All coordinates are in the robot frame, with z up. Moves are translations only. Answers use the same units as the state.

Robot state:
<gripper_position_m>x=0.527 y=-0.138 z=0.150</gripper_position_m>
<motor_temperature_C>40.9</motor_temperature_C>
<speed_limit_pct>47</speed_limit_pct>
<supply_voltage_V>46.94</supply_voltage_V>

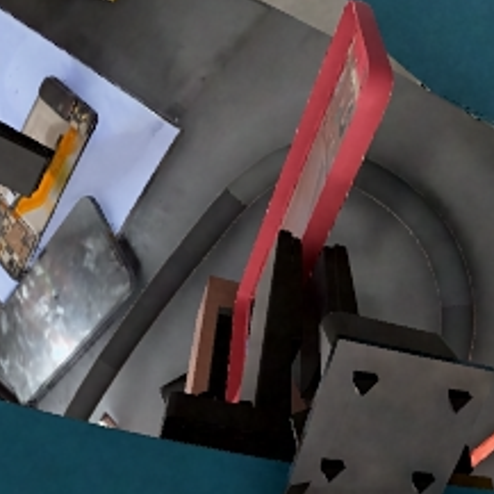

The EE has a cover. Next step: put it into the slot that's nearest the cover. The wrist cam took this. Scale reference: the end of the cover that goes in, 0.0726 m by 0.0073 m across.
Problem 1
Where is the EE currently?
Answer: x=0.527 y=-0.138 z=0.150
